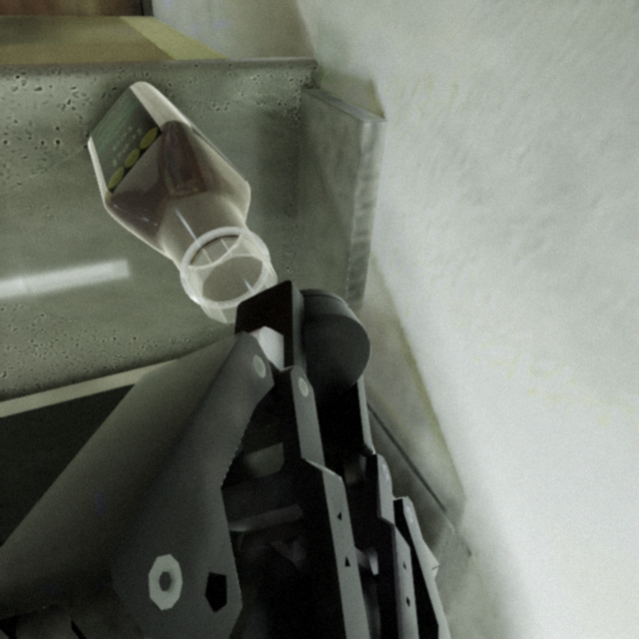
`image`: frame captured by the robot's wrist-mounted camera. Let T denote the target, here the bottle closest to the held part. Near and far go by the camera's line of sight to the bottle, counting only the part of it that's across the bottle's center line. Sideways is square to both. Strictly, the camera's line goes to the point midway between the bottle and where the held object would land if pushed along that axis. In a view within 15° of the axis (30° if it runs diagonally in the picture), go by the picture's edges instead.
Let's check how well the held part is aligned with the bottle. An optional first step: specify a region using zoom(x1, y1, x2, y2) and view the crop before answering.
zoom(140, 210, 420, 490)
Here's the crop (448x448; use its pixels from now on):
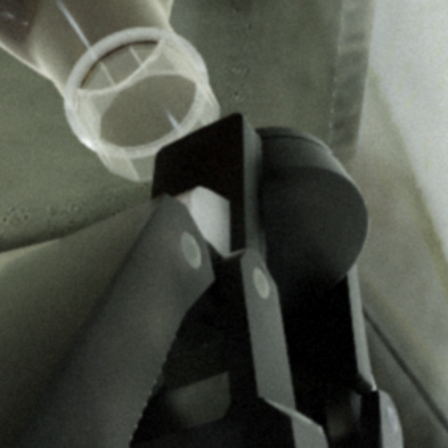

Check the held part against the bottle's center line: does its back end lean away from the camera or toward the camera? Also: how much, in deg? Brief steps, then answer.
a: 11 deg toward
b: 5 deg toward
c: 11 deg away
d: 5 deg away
If it were straight, the held part would be seen about 45° from end-on
It's seen about 40° from end-on
Its back end leans 45 - 40 = 5° toward the camera, so its leading end points away from the camera
Answer: b

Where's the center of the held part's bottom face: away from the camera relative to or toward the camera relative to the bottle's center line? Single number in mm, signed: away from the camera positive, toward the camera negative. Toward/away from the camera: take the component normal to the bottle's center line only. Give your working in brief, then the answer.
Leading end at [258, 200], bottle at [158, 127]
Gap along the axis ≈ 36.6 mm
Pushed straight on, it lands at [200, 117]
Its miss has a component of 13.9 px away from the camera
Scale that way ≈ 3.15 px/mm
Offset = 13.9 / 3.15 = 4.4 mm
Answer: 4.4

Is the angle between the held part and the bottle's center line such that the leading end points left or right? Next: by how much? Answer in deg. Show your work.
Leading end at [258, 200]
10 mm back along its center line: [272, 226]
If it were straight, that would be at [277, 227]
The difference has a component of 3.4 px left
At about 4.69 px/mm, that's 3.4 / 4.69 = 0.7 mm
Its back end leans asin(0.7 / 10) = 4° that way, so its leading end points right
Answer: Right, 4 deg
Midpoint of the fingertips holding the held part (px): [263, 199]
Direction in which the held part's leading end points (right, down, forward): [-0.34, -0.53, 0.78]
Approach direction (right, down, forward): [-0.44, -0.56, 0.71]
